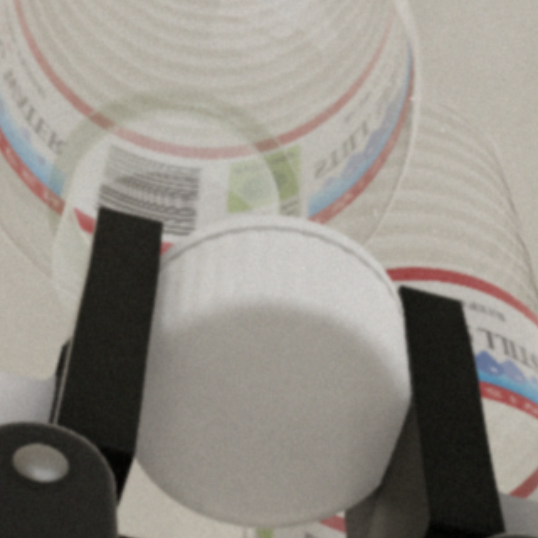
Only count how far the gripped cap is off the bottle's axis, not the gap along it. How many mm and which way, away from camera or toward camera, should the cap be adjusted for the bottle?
0.9 mm toward the camera.
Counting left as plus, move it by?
11.4 mm
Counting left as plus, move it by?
11.4 mm
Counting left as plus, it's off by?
-11.4 mm
